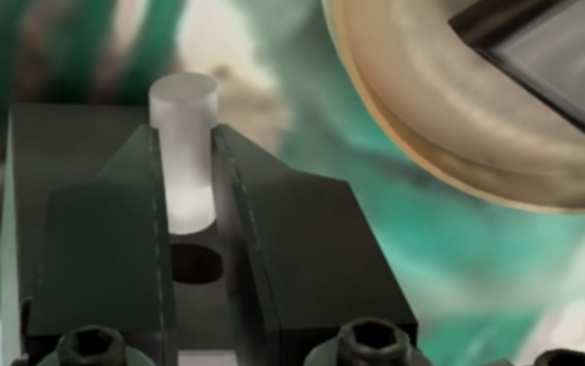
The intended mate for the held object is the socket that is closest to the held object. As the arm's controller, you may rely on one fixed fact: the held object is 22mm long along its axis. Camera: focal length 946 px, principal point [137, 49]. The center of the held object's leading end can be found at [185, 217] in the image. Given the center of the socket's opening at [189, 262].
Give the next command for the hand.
Swing the held object's rear end 11° right and 3° away from the camera, pivoting on its leading end. Shift the held object 1.8 mm right and 2.9 mm away from the camera. Then slide it straight in.
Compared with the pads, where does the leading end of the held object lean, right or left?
Right
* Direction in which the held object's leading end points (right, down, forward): [0.08, 0.89, 0.44]
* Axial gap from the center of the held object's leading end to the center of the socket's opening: 10.2 mm
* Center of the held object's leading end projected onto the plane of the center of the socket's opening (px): [175, 272]
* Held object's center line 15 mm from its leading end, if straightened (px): [199, 130]
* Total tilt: 11°
